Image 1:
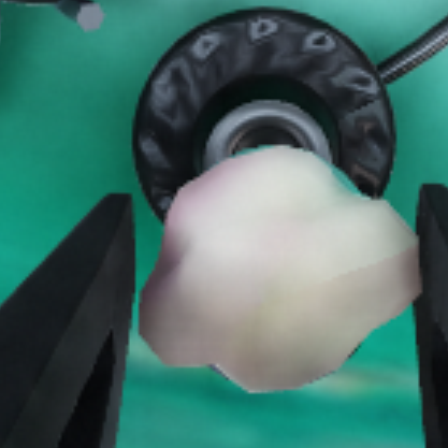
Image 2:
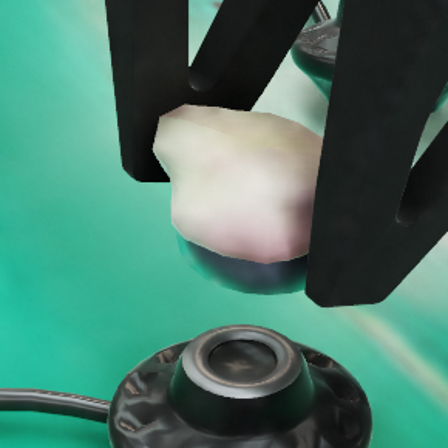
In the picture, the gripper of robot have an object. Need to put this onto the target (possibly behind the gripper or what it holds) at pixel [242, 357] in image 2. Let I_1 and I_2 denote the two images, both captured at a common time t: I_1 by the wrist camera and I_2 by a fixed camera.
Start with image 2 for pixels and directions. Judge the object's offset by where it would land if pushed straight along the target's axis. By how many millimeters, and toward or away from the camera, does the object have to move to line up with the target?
3 mm toward the camera.
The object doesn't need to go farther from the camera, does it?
No, it doesn't.
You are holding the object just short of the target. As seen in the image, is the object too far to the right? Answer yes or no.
Yes
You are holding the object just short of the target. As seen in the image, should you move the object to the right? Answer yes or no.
No
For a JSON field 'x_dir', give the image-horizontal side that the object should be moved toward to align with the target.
left
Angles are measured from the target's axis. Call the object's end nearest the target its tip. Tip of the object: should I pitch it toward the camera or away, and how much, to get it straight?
Toward, 5°
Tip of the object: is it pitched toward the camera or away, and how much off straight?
Away, 5°
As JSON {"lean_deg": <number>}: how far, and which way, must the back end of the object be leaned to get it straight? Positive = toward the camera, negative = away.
{"lean_deg": -5}
